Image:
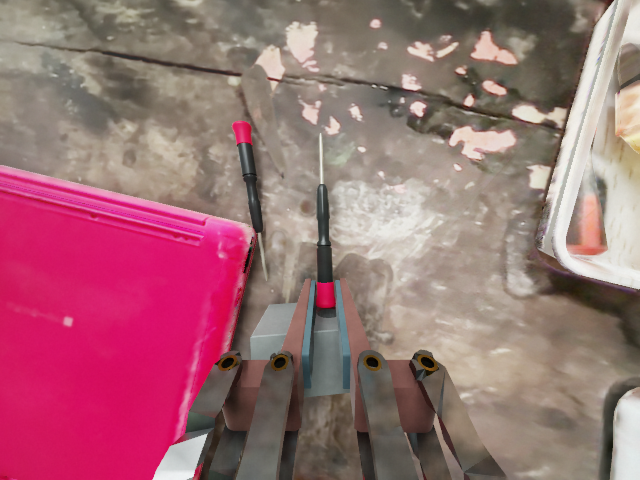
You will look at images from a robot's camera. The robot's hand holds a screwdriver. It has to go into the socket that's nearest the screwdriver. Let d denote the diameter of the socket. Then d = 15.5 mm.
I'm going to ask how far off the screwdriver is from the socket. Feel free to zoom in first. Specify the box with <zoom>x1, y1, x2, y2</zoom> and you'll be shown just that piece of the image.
<zoom>260, 210, 390, 340</zoom>
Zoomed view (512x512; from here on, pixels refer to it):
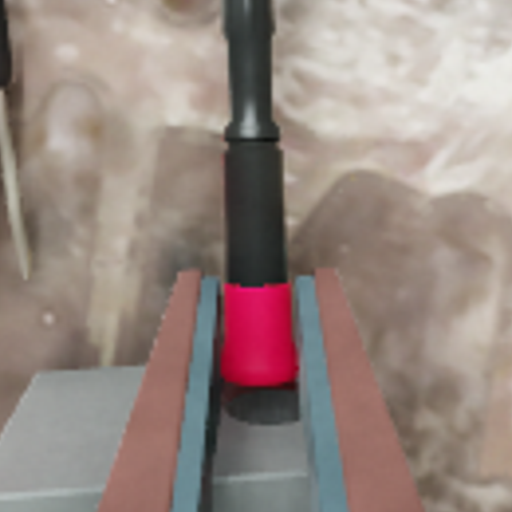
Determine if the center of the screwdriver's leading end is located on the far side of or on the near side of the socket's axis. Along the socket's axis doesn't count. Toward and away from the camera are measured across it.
far side
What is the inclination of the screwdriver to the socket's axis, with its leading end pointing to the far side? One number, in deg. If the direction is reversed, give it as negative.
-4
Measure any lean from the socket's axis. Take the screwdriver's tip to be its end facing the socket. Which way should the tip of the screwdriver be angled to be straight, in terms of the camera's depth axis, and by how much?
Away from the camera, 4°
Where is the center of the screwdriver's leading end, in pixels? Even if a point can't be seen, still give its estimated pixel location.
(260, 374)
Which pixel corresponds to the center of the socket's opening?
(270, 406)
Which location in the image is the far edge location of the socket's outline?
(269, 389)
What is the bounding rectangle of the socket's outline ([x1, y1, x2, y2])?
[225, 389, 317, 425]
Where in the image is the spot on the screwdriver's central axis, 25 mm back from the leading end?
(255, 230)
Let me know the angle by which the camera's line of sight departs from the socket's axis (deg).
69
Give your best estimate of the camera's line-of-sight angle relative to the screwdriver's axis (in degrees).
75
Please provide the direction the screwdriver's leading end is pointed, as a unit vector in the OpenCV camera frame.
[0.03, 1.00, -0.07]
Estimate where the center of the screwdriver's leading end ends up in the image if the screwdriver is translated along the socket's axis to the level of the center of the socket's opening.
(261, 397)
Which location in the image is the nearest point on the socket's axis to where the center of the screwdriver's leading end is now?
(269, 382)
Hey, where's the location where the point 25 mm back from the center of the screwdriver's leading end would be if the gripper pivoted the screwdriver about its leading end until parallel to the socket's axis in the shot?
(254, 231)
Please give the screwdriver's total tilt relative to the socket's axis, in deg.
4
